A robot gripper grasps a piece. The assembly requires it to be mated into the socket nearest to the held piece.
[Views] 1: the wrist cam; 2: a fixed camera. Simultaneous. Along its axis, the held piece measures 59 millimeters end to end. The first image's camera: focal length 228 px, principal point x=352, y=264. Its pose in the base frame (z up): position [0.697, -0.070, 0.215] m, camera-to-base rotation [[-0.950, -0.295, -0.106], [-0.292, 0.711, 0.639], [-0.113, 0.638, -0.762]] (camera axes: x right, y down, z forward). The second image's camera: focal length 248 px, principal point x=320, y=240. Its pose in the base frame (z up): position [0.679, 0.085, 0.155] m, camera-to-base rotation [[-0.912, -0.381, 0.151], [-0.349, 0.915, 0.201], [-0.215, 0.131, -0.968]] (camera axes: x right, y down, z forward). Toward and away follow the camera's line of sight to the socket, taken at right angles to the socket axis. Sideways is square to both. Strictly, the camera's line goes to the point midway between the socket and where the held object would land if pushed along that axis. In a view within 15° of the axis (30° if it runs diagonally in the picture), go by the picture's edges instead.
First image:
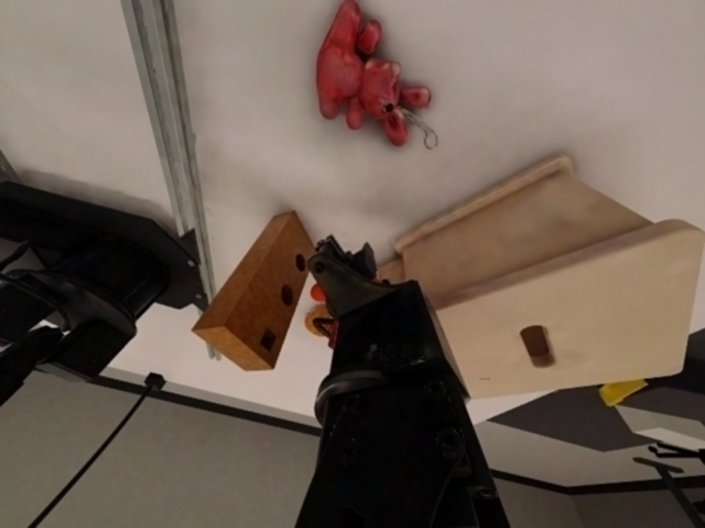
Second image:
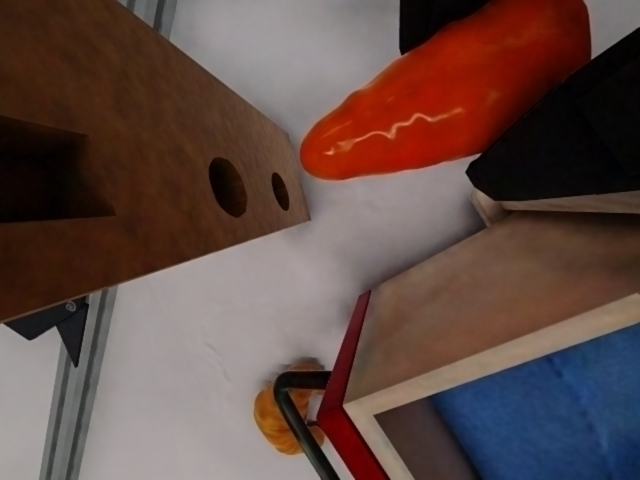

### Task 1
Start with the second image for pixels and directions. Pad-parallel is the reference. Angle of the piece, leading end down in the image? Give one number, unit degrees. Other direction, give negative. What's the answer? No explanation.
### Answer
-8

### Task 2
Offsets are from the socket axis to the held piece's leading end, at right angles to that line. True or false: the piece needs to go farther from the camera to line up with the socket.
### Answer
True

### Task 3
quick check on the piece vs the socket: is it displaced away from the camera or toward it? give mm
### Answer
toward the camera, 4.1 mm

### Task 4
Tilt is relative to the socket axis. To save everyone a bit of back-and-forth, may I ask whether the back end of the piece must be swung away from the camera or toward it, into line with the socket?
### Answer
Toward

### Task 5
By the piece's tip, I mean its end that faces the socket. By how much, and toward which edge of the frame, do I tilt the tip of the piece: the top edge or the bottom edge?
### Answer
5° toward the top edge
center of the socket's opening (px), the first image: x=287, y=295
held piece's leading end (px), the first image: x=311, y=295
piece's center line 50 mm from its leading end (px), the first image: x=366, y=276
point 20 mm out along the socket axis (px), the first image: x=307, y=291
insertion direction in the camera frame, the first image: [-0.94, 0.18, 0.29]
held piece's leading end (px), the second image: x=301, y=163
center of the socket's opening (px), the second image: x=229, y=187
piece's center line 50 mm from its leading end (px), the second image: x=494, y=81
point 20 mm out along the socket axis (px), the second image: x=289, y=167
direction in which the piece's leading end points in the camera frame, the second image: [-0.93, 0.35, 0.14]
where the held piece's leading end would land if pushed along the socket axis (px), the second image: x=222, y=189
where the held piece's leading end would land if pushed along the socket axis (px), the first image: x=286, y=299
